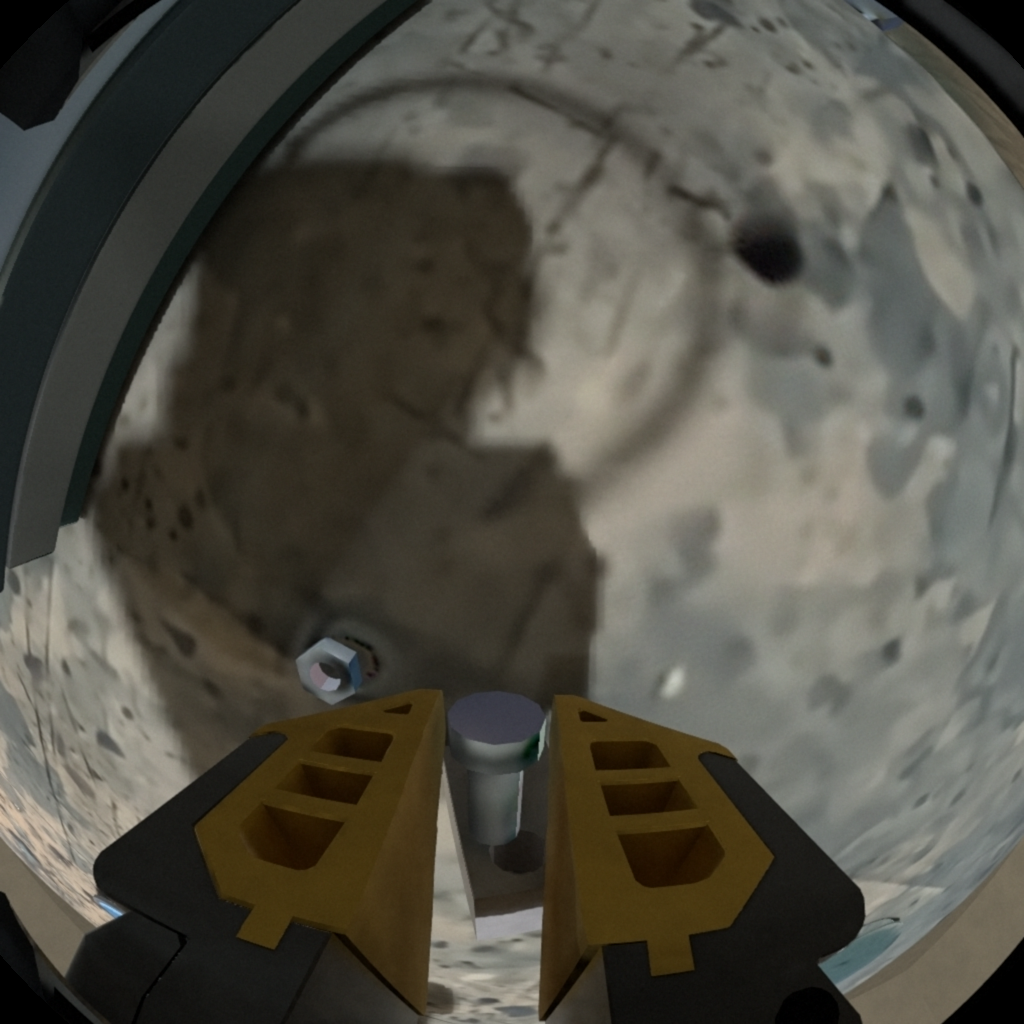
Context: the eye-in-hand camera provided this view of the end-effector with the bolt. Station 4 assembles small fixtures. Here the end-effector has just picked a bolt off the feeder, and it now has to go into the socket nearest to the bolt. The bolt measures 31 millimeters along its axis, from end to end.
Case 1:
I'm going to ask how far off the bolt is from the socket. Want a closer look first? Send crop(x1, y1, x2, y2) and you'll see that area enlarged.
crop(400, 670, 650, 920)
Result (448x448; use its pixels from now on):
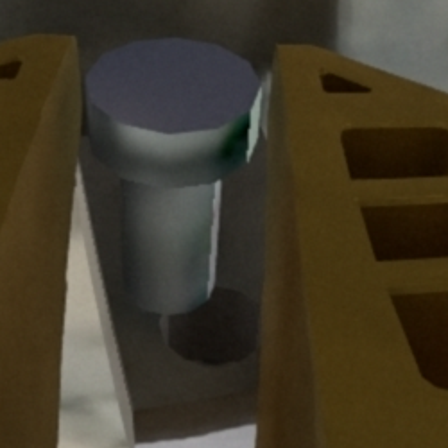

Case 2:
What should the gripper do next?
Swing the bolt's rear end 2 deg toward the viewer, pivoting on its leading end. Shift the bolt 5.5 mm to the right and 5.1 mm toward the viewer. Then guide it straight in.
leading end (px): (167, 282)
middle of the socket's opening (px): (213, 324)
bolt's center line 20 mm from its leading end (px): (170, 163)
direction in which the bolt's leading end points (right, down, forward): [-0.04, 0.99, 0.16]
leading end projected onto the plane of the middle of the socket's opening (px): (168, 292)
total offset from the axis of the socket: 7.5 mm
